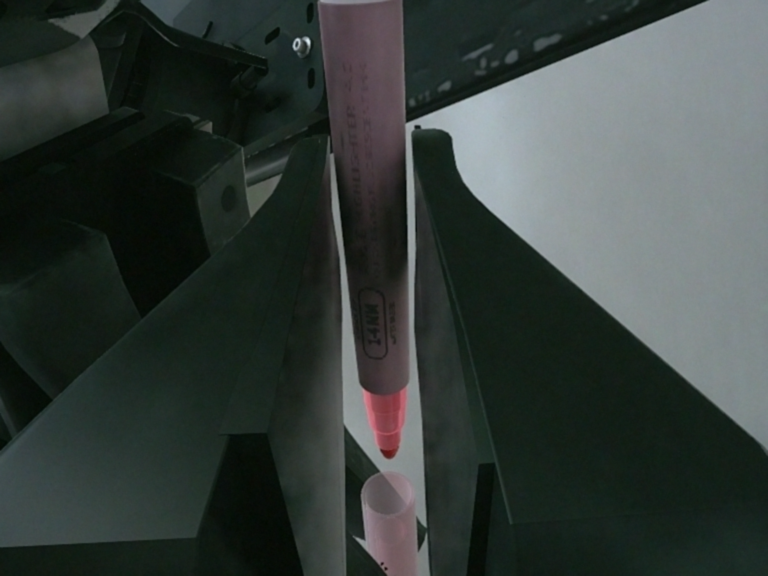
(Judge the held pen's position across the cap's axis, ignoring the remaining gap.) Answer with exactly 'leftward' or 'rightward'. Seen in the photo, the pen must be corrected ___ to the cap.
leftward

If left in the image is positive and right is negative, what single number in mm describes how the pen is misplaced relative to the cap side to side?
-0.7 mm

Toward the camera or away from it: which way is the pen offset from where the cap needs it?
Away
